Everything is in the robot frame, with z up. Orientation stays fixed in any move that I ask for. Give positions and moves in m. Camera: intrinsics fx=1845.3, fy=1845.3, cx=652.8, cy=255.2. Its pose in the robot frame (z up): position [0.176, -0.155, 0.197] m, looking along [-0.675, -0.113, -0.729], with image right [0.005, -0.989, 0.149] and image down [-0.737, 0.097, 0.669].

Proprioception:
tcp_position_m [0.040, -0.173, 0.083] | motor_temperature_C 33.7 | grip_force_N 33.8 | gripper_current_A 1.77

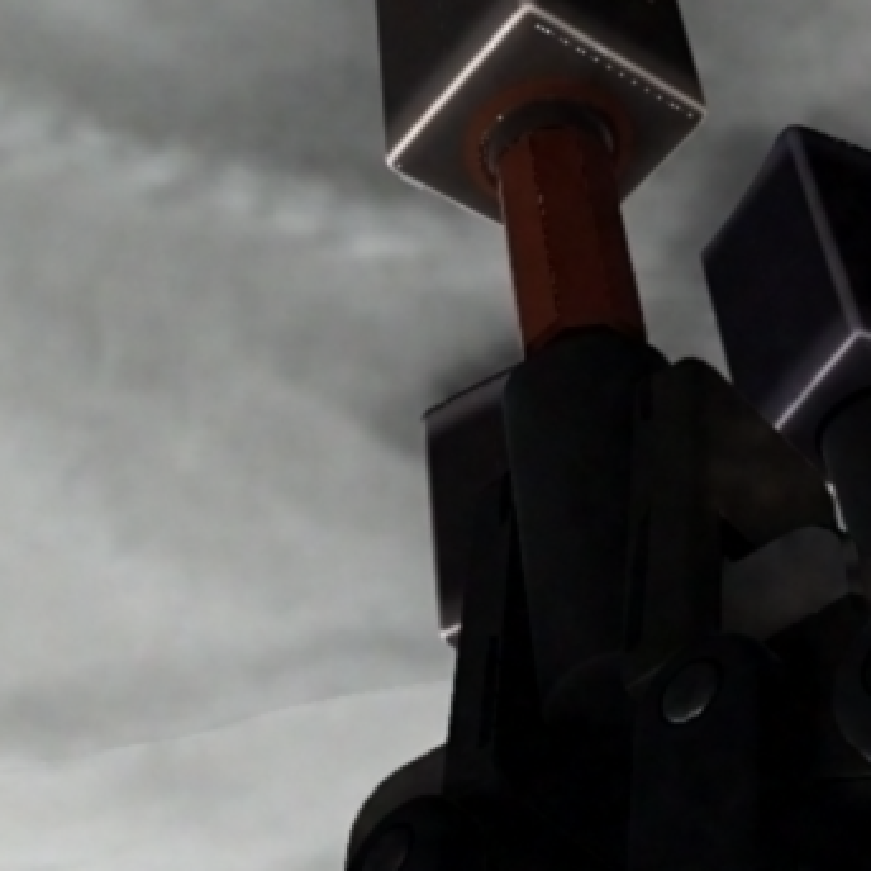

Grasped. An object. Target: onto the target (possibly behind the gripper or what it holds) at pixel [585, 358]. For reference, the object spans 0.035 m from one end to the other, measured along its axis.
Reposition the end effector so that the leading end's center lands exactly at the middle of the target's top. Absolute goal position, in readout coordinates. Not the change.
[0.043, -0.173, 0.082]
